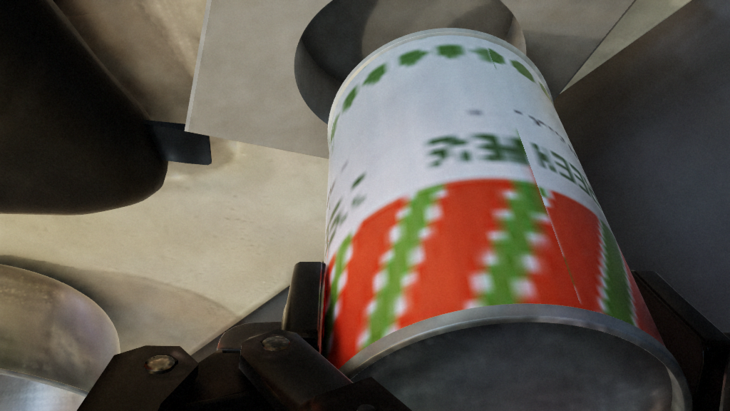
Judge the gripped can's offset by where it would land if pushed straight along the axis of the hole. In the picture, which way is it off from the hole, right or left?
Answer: right
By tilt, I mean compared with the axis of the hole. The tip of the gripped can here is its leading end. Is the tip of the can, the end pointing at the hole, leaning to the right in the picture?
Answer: No
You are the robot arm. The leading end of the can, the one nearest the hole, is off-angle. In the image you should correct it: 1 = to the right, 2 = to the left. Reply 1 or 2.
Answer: 1
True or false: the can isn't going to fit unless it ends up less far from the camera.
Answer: True
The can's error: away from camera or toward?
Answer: Away from the camera.
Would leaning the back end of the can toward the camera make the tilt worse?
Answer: Yes
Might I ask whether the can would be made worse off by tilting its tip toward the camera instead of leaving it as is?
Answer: No
